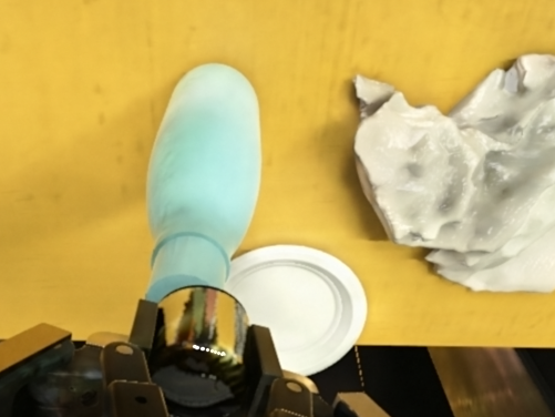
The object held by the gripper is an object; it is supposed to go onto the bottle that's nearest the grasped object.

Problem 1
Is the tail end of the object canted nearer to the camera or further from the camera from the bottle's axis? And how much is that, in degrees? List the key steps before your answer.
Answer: Leading end at (200, 323)
30 mm back along its center line: (194, 379)
If it were straight, that would be at (194, 379)
The difference has a component of 0.2 px nearer to the camera
At about 2.1 px/mm, that's 0.2 / 2.1 = 0.1 mm
Its tail end leans asin(0.1 / 30) = 0° that way
Final answer: 0°
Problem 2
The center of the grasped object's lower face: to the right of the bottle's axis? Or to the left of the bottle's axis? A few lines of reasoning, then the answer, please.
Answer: Leading end at (200, 323), bottle at (183, 308)
Gap along the axis ≈ 14.2 mm
Pushed straight on, it lands at (203, 301)
Its miss has a component of 18.9 px to the right
Scale that way ≈ 2.48 px/mm
Offset = 18.9 / 2.48 = 7.6 mm
Final answer: Right
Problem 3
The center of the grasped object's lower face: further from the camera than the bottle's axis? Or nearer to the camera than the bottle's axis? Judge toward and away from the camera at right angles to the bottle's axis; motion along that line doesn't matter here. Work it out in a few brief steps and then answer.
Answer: Leading end at (200, 323), bottle at (183, 308)
Gap along the axis ≈ 14.2 mm
Pushed straight on, it lands at (203, 301)
Its miss has a component of 9.3 px nearer to the camera
Scale that way ≈ 1.99 px/mm
Offset = 9.3 / 1.99 = 4.7 mm
Final answer: Nearer
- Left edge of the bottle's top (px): (143, 302)
